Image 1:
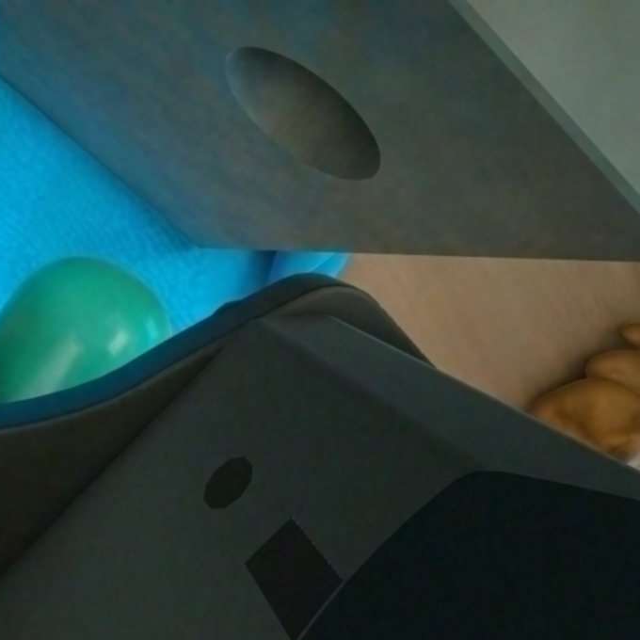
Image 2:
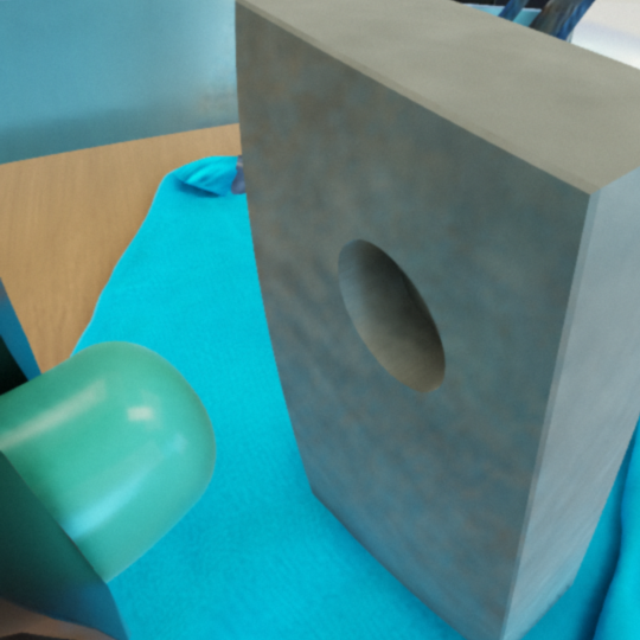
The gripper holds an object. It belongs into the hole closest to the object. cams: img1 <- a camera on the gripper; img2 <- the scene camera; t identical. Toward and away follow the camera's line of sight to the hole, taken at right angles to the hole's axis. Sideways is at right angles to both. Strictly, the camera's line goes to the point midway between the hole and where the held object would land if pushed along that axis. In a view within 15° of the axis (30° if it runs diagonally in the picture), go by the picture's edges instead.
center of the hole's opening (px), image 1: (299, 118)
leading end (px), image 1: (147, 286)
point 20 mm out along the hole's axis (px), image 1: (202, 245)
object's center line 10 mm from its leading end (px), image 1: (90, 340)
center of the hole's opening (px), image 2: (386, 318)
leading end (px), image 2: (202, 402)
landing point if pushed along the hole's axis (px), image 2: (376, 312)
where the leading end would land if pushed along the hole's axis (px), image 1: (285, 106)

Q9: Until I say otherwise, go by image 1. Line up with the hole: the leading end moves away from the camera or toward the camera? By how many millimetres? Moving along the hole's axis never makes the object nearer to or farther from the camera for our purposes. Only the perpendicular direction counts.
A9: 0.1 mm away

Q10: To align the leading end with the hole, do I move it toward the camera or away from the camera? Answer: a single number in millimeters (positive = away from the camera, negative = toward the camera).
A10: 0.1

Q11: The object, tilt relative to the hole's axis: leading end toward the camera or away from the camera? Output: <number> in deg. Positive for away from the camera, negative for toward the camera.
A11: -4

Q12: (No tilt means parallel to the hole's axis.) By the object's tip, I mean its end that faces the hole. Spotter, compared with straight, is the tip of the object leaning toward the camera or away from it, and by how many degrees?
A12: Toward the camera, 4°

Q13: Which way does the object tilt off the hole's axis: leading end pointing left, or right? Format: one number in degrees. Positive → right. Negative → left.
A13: 8

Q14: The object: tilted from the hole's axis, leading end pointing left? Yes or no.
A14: no
